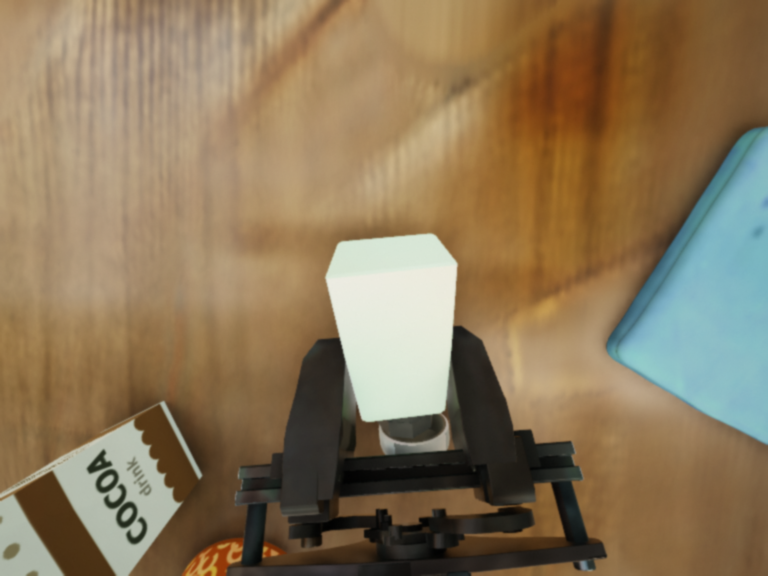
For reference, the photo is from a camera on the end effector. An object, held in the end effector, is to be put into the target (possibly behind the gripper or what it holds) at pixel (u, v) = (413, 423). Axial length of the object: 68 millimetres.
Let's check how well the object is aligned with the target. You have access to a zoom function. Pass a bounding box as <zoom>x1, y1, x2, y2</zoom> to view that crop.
<zoom>280, 190, 580, 490</zoom>
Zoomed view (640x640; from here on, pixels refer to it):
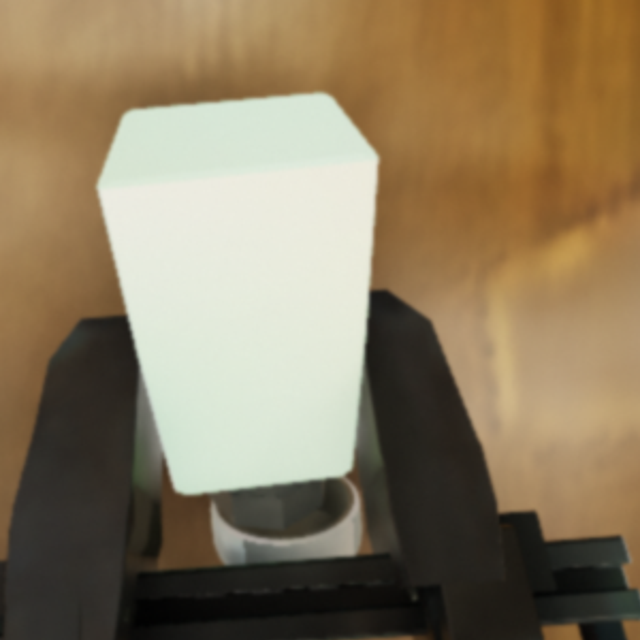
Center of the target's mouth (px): [284, 497]
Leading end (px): [267, 482]
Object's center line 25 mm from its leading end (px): [258, 370]
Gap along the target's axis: 3.4 mm
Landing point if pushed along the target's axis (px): [268, 499]
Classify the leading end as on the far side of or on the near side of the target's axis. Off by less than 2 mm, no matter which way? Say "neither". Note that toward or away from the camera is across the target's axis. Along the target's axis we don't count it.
neither
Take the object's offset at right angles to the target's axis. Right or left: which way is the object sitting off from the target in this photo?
left
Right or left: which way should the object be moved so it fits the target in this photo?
right
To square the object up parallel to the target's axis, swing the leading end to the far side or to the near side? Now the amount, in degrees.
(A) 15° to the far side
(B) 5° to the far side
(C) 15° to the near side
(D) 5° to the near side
C
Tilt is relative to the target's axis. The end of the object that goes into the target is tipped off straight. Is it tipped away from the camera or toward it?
away
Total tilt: 15°
